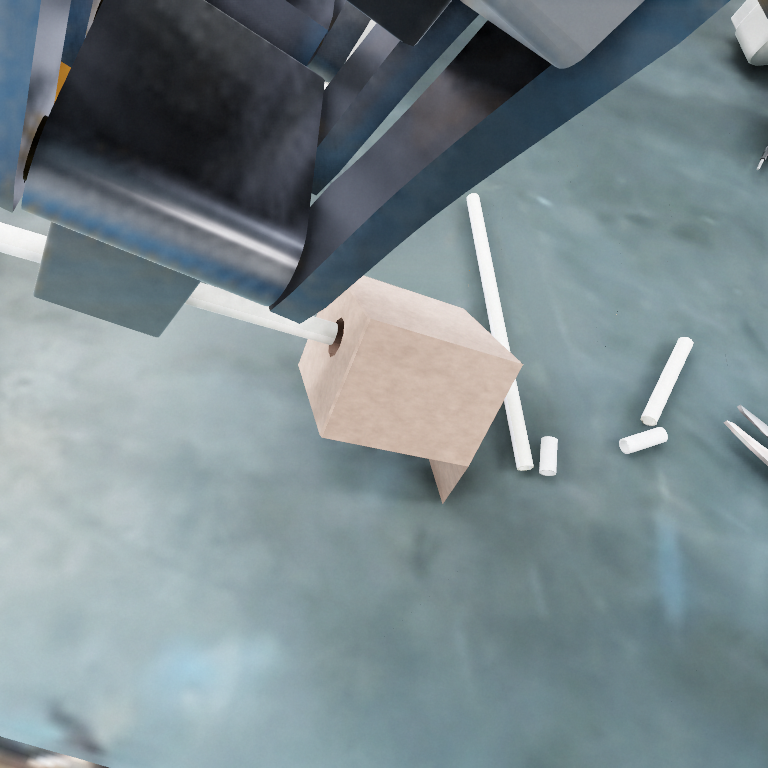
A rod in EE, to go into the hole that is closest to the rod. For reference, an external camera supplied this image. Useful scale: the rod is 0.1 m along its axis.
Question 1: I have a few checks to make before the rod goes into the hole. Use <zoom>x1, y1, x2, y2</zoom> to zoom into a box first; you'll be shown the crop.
<zoom>210, 250, 380, 420</zoom>
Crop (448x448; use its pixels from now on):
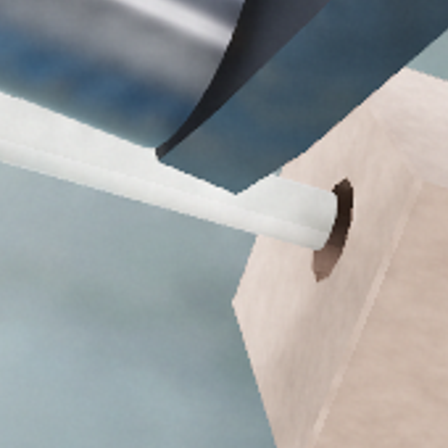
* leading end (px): (325, 221)
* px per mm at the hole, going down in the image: 11.2
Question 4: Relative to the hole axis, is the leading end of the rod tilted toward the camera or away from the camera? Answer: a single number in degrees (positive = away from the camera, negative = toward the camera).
-1
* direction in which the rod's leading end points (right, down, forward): [0.89, 0.24, 0.39]
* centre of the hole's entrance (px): (332, 230)
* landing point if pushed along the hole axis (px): (333, 224)
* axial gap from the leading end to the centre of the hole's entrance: 0.8 mm
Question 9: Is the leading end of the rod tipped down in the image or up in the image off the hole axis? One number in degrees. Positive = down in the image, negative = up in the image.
+1
